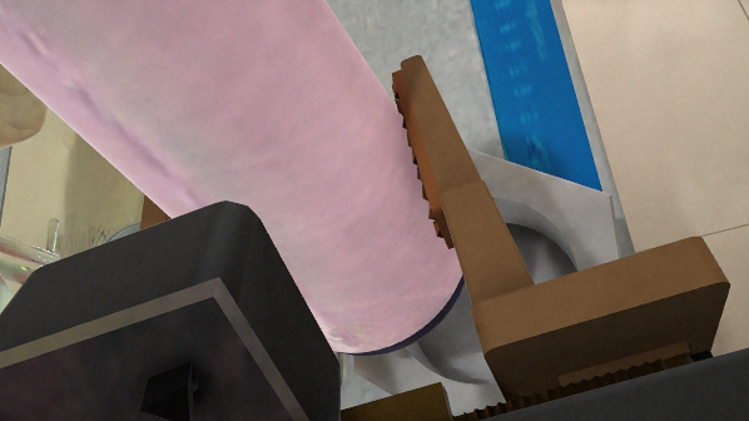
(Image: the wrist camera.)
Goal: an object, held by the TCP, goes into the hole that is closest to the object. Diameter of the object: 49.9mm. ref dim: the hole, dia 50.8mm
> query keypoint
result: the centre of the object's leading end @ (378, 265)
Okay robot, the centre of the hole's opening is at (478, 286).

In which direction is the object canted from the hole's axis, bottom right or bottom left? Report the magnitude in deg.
Right, 1°

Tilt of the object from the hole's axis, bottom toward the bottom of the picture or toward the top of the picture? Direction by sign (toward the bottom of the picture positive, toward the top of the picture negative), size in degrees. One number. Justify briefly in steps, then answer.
Bottom at (378, 265)
50 mm back along its center line: (278, 149)
If it were straight, that would be at (279, 187)
The difference has a component of 40.3 px toward the top of the picture
At about 4.9 px/mm, that's 40.3 / 4.9 = 8.2 mm
Its top leans asin(8.2 / 50) = 9° that way, so its bottom points toward the bottom of the picture
So: 9

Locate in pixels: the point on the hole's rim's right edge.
(579, 275)

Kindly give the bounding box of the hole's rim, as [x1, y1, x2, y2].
[387, 197, 579, 384]

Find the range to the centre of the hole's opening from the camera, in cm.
16.9 cm

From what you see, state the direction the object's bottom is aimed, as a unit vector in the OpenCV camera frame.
[0.40, 0.48, 0.78]

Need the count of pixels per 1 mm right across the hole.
3.8

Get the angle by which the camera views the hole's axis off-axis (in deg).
19°

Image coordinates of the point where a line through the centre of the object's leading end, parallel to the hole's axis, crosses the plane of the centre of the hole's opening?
(405, 287)

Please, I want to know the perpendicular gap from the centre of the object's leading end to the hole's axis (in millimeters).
20.4 mm
